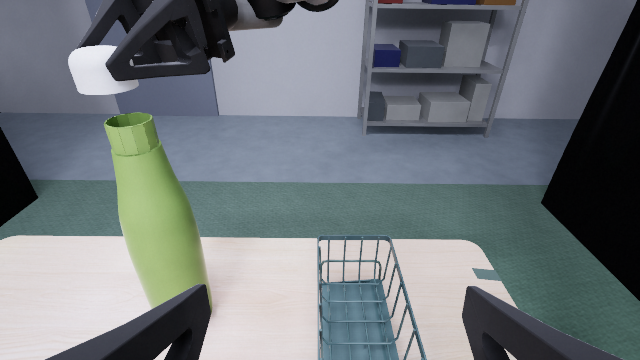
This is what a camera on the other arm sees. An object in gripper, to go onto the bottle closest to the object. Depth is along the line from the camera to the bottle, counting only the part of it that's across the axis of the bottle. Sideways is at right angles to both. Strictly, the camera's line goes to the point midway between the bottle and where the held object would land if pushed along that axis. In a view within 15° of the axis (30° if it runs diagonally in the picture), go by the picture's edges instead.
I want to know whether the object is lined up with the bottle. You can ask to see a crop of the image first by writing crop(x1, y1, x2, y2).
crop(50, 10, 190, 150)
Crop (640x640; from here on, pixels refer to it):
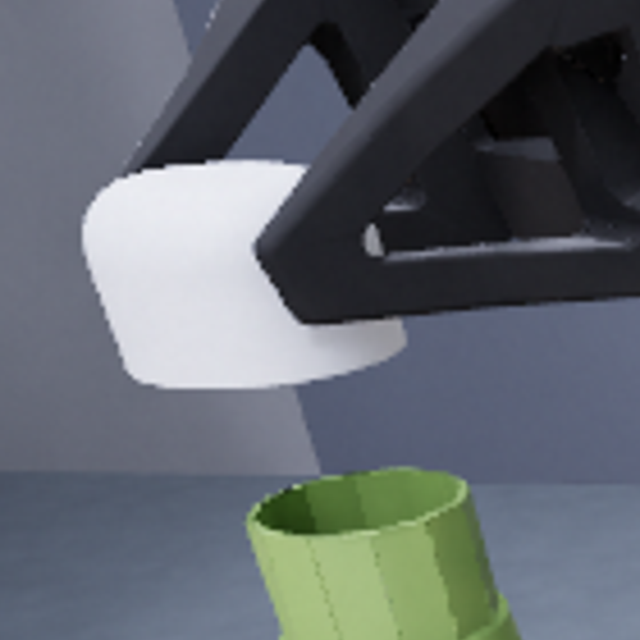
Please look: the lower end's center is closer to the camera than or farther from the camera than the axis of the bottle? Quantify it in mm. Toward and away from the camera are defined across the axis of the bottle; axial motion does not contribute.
Unclear from this view: somewhere between 1.0 mm closer and 11.0 mm farther. A closer look or another angle would help.
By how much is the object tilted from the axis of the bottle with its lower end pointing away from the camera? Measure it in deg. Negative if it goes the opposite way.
0
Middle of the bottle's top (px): (360, 501)
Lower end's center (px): (272, 354)
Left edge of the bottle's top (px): (244, 520)
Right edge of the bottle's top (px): (468, 484)
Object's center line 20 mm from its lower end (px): (234, 237)
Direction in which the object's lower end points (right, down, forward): [-0.01, 0.86, 0.51]
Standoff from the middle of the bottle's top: 27.1 mm
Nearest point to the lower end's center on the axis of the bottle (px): (316, 357)
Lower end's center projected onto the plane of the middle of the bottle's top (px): (317, 498)
